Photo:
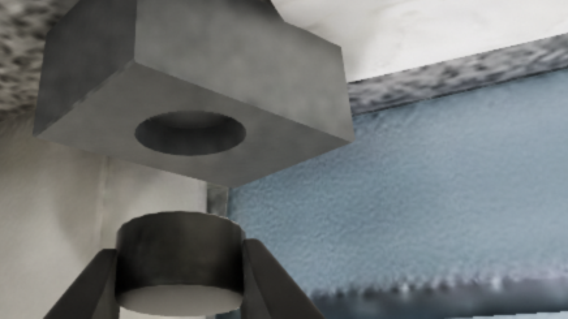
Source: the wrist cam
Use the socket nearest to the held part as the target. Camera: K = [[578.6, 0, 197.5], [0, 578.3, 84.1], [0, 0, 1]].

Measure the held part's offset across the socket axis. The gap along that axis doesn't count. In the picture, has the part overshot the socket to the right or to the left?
It has overshot to the left.
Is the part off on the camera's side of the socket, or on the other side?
the camera's side
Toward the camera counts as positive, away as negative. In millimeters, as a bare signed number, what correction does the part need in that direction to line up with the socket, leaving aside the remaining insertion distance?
-16.6
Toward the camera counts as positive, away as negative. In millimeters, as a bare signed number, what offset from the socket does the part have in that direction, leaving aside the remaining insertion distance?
16.6
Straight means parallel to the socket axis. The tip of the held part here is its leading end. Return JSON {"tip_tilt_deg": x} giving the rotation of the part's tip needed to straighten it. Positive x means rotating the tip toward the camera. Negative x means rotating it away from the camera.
{"tip_tilt_deg": 5}
